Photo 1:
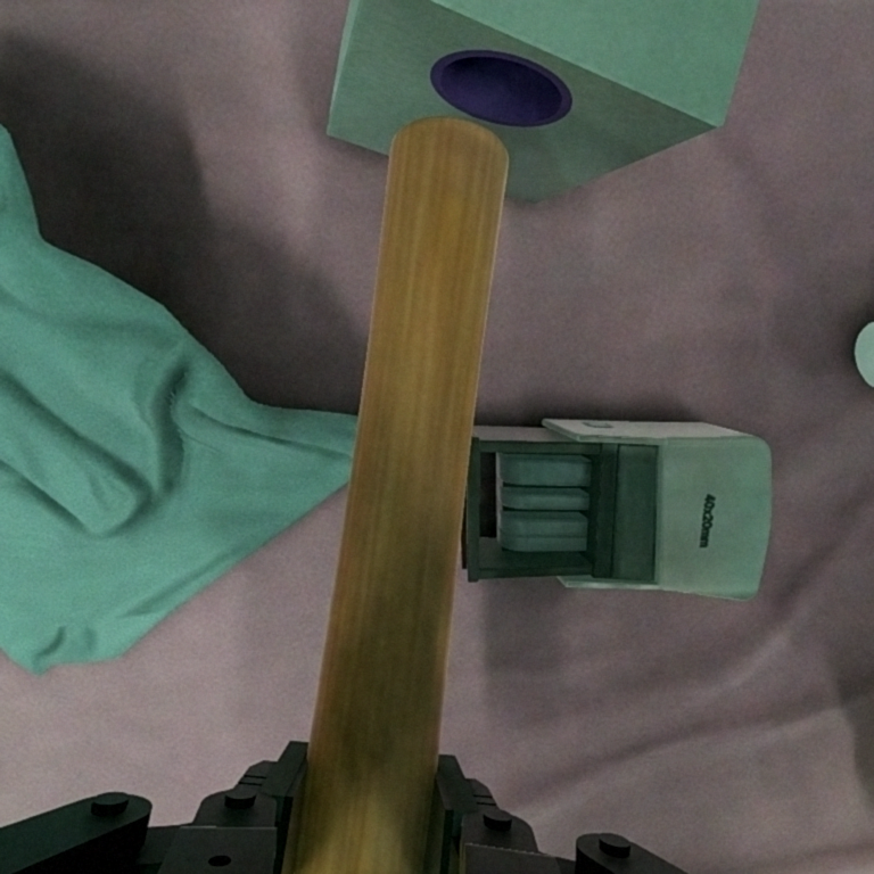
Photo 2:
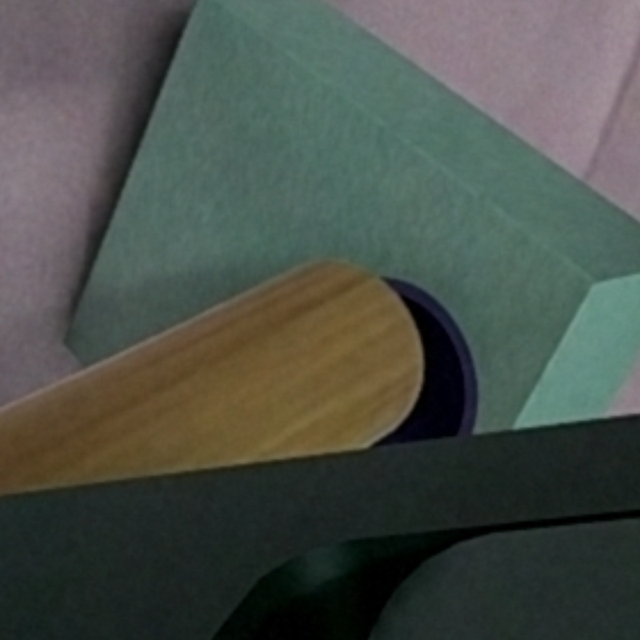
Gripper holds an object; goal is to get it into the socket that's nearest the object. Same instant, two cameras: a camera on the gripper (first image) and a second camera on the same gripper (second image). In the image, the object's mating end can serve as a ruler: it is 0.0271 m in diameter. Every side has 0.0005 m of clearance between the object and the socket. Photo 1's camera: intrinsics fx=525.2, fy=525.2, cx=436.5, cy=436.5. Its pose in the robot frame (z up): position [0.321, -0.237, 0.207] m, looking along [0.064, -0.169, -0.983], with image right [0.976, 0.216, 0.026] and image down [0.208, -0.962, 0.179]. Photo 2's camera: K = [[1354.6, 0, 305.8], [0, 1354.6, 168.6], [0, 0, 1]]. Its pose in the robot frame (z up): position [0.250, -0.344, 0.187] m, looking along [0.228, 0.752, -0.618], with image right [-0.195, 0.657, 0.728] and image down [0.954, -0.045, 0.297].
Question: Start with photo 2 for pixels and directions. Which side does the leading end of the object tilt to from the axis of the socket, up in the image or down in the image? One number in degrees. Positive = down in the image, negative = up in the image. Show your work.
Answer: Leading end at [345, 347]
50 mm back along its center line: [129, 472]
If it were straight, that would be at [74, 408]
The difference has a component of 75.6 px down in the image
At about 8.73 px/mm, that's 75.6 / 8.73 = 8.7 mm
Its rear end leans asin(8.7 / 50) = 10° that way, so its leading end points up in the image
Answer: -10

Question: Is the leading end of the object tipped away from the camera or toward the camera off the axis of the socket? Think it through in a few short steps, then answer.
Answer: If it were straight, the object would be seen about 41° from end-on
It's seen about 35° from end-on
Its rear end leans 41 - 35 = 6° toward the camera, so its leading end points away from the camera
Answer: away

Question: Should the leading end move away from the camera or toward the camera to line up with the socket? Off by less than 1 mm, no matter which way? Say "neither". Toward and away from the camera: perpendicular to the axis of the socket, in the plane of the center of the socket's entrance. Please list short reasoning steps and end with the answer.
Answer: Photo 2: leading end at [345, 347], socket at [390, 382]
Photo 1: leading end at [450, 149], socket at [500, 93]
Let g be the gap along the axis, d the offset away from photo 2's camera, and s the offset downward in photo 2
s ≈ -6.7 mm
In photo 2 it looks 5.0 mm out along the axis: 0.63 g + 0.77 d + 0.02 s = 5.0
In photo 1 it looks 12.7 mm out along the axis: 0.91 g + 0.35 d - 0.21 s = 12.7
Solving: g = 14.4 mm, d = -5.1 mm
Answer: away

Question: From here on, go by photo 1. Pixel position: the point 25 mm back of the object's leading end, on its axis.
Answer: [436, 257]

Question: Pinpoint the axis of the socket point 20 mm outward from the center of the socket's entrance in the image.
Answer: [480, 185]

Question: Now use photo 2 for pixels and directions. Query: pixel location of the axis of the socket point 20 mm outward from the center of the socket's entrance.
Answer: [305, 405]

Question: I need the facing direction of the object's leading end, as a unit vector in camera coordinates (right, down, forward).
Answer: [0.52, -0.18, 0.84]

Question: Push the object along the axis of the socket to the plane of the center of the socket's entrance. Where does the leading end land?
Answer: [404, 333]

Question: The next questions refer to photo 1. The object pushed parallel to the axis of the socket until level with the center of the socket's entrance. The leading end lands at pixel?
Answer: [464, 82]

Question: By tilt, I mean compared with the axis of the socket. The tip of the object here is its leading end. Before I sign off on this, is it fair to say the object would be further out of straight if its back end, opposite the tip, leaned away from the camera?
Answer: No

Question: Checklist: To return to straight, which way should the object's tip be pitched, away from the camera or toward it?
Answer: The tip should be pitched 11° toward the camera.
